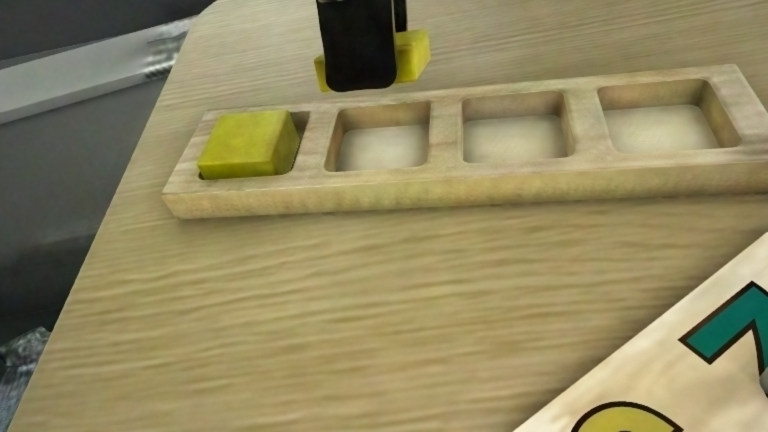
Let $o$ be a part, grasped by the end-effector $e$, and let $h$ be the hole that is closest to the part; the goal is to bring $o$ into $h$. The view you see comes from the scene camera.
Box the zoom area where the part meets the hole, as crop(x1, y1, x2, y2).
crop(240, 0, 490, 250)
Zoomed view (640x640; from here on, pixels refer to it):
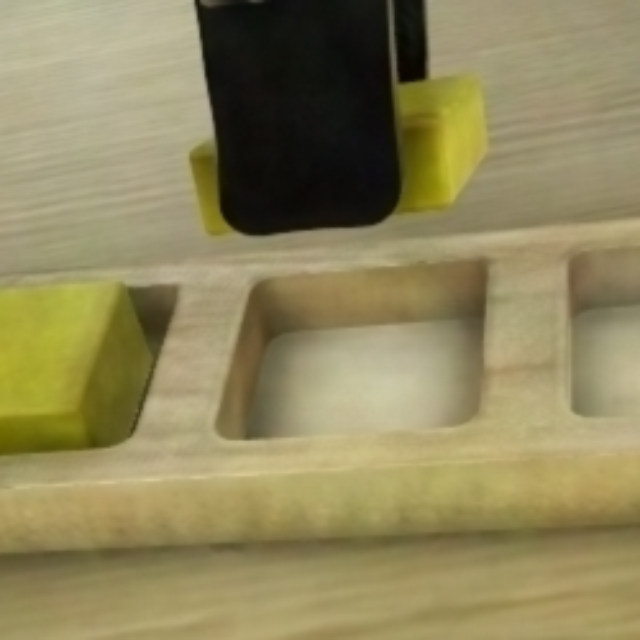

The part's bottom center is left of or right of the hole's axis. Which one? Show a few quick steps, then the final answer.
Bottom at (354, 193), hole at (356, 344)
Gap along the axis ≈ 28.7 mm
Pushed straight in, it lands at (388, 363)
Its miss has a component of 27.9 px right
Scale that way ≈ 6.73 px/mm
Offset = 27.9 / 6.73 = 4.1 mm
Final answer: Right

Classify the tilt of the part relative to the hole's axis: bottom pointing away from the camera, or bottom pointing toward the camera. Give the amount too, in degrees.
Toward, 20°

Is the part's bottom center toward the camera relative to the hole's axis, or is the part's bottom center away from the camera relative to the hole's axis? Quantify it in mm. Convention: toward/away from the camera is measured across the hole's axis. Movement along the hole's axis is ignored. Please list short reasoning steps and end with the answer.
Bottom at (354, 193), hole at (356, 344)
Gap along the axis ≈ 28.7 mm
Pushed straight in, it lands at (388, 363)
Its miss has a component of 25.2 px toward the camera
Scale that way ≈ 4.18 px/mm
Offset = 25.2 / 4.18 = 6.0 mm
Final answer: Toward, 6.0 mm

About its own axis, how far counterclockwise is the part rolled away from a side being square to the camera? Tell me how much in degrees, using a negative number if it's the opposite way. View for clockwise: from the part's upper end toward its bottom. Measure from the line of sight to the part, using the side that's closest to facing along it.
-16

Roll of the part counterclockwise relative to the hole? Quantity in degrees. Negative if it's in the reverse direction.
-4

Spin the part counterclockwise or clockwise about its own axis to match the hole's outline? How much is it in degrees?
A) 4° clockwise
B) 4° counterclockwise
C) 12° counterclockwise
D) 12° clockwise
B
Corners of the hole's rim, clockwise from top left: (252, 275), (489, 256), (478, 426), (209, 441)
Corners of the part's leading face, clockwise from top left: (204, 239), (276, 179), (490, 152), (451, 211)
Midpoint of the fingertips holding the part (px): (341, 191)
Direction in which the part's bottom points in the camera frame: [0.17, 0.88, 0.45]
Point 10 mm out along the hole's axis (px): (344, 290)
